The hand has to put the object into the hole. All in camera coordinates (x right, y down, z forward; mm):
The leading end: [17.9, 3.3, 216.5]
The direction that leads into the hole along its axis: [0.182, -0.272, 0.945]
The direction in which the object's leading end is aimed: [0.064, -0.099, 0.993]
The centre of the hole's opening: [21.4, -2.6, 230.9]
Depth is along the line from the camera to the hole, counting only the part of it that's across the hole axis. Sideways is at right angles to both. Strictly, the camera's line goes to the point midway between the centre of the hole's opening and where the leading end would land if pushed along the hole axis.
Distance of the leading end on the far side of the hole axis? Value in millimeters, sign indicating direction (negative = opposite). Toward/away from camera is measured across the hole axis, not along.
2
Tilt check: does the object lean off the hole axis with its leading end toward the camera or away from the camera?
away
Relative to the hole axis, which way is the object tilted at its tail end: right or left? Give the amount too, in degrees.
right, 3°
